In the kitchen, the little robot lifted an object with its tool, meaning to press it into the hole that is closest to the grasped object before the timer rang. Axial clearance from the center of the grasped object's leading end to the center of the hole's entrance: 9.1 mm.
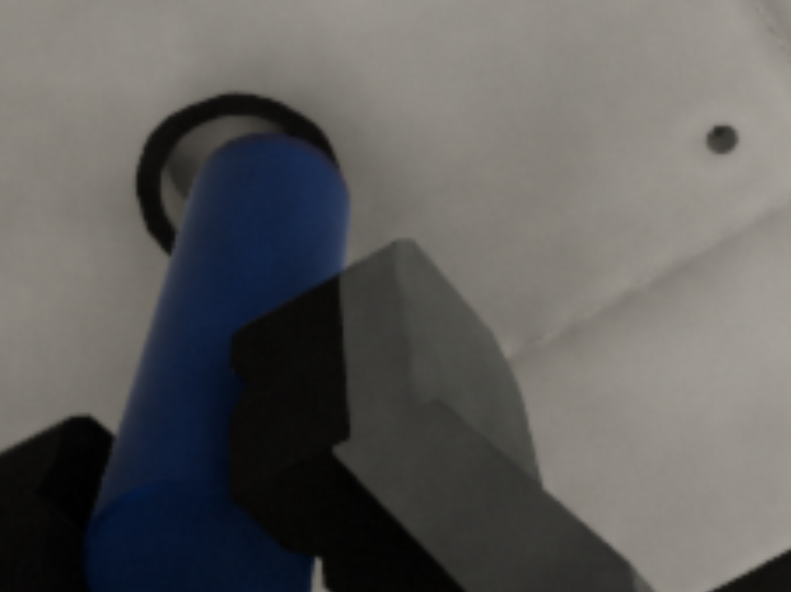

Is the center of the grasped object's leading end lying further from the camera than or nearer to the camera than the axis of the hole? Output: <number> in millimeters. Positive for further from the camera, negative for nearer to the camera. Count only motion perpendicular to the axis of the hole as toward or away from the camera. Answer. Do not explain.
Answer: -3.4

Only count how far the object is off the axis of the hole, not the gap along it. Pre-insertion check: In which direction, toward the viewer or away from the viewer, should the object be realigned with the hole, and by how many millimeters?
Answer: Away from the viewer, 3.4 mm

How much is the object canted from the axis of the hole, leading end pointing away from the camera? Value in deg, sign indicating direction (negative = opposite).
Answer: -4

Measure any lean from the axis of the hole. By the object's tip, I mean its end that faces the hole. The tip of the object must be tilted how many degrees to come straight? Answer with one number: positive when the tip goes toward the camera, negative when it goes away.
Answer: -4°

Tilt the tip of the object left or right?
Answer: Left
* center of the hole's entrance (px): (240, 189)
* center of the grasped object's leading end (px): (271, 201)
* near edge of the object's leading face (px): (276, 130)
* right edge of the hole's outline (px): (321, 195)
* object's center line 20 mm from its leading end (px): (245, 317)
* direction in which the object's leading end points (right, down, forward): [0.08, -0.34, 0.94]
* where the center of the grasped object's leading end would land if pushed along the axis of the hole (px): (273, 162)
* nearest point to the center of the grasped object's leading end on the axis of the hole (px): (236, 230)
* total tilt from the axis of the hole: 6°
